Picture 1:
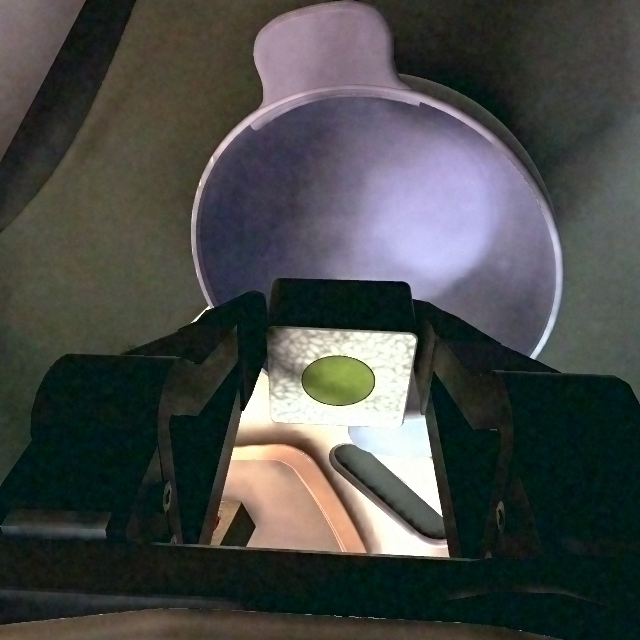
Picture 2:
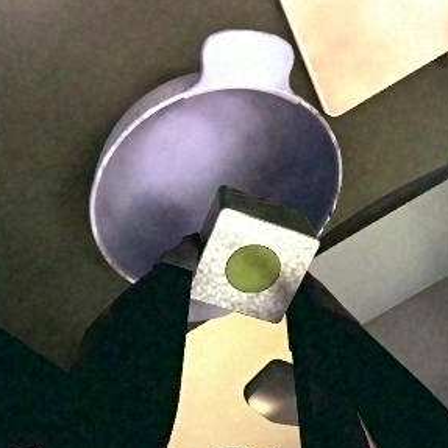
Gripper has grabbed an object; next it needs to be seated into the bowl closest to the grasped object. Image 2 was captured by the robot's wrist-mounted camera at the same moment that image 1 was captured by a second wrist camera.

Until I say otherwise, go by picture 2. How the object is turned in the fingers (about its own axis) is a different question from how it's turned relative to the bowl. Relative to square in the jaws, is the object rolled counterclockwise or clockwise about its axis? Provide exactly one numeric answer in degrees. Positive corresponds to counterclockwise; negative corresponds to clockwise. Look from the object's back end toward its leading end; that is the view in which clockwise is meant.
-1
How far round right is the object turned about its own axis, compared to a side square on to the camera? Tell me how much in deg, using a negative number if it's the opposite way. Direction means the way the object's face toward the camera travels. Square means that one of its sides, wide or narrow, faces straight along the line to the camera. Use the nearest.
33
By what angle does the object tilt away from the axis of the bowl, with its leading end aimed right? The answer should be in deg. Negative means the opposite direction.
7
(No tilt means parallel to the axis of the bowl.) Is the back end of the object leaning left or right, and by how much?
Left, 7°
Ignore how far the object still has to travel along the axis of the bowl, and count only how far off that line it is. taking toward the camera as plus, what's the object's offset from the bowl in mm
+1.4 mm
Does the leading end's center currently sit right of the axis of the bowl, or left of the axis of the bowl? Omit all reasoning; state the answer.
right
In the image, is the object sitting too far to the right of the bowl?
Yes
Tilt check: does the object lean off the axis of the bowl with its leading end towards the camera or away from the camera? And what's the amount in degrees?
15° away
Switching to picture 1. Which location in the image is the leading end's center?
[339, 327]
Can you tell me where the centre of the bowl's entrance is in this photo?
[362, 279]
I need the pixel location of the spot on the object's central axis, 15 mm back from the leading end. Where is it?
[339, 364]
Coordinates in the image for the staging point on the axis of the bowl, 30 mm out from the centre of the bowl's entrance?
[336, 332]
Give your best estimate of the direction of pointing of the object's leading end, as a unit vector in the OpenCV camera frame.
[0.04, -0.66, 0.75]
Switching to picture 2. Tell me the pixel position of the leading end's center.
[245, 237]
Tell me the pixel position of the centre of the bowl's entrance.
[226, 206]
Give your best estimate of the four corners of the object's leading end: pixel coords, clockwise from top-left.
[220, 182], [305, 212], [269, 287], [186, 261]
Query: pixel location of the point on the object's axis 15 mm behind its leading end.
[250, 258]
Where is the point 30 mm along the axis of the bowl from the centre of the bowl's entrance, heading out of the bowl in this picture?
[246, 252]
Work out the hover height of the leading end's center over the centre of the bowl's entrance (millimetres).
24.0
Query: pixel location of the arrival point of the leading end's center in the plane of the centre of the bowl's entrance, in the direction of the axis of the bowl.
[229, 201]
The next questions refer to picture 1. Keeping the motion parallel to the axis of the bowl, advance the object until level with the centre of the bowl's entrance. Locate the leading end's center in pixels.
[359, 285]
